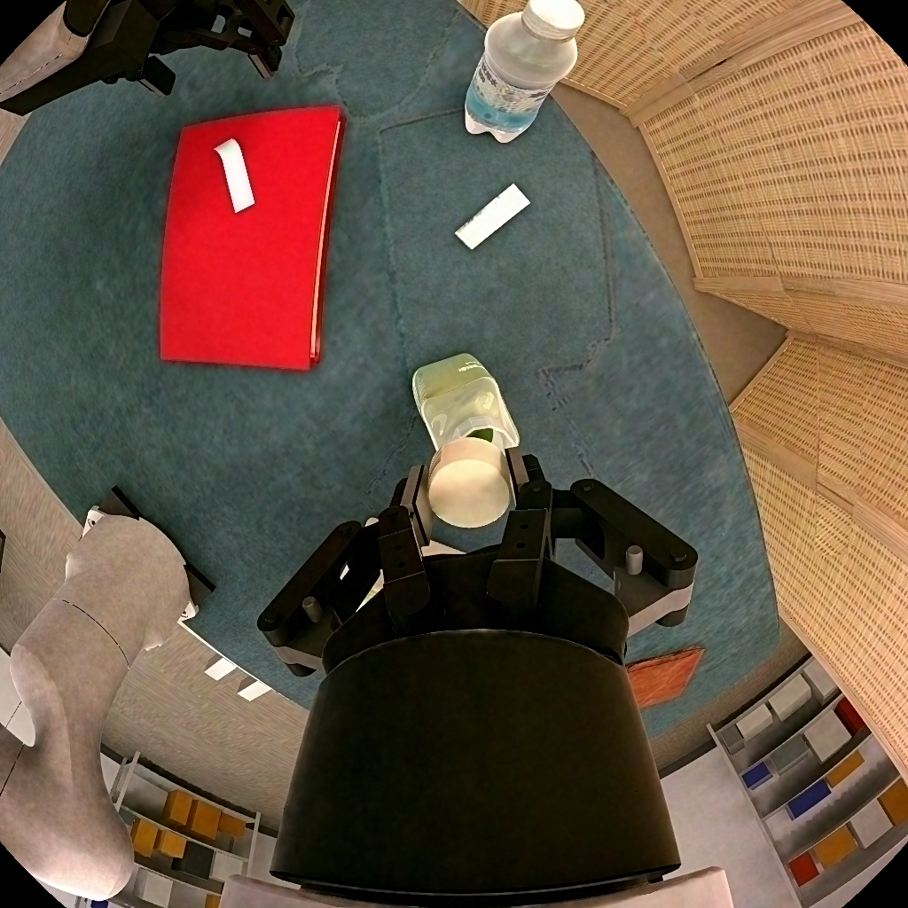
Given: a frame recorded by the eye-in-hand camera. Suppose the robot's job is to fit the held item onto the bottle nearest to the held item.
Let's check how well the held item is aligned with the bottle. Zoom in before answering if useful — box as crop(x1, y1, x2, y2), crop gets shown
crop(370, 380, 570, 580)
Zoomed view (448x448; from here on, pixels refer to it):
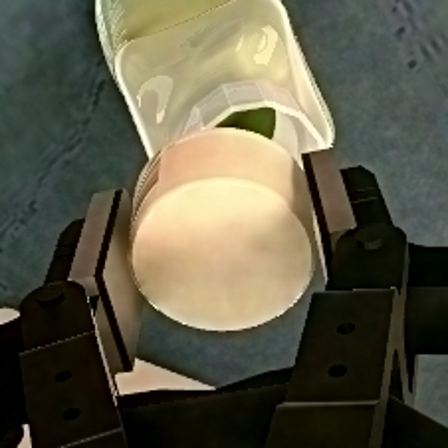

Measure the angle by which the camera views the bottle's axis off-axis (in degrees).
25°

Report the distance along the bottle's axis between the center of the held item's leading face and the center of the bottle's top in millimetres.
13.6 mm

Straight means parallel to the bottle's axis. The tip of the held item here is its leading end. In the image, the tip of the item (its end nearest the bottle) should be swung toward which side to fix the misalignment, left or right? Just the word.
left

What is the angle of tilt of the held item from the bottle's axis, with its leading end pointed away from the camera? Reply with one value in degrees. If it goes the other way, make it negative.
-4

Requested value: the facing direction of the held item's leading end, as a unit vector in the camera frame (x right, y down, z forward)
[0.04, -0.49, 0.87]

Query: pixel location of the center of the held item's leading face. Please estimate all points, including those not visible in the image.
[222, 207]

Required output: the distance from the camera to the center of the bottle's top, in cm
21.1 cm

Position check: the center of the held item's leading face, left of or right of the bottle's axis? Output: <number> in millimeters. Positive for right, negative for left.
-10.0

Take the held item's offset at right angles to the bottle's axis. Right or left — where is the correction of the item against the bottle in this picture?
Right

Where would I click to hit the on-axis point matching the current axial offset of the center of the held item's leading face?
[267, 193]

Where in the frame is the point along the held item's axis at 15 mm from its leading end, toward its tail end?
[222, 247]

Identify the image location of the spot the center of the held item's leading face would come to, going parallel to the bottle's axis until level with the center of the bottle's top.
[215, 181]

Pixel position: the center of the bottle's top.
[257, 169]
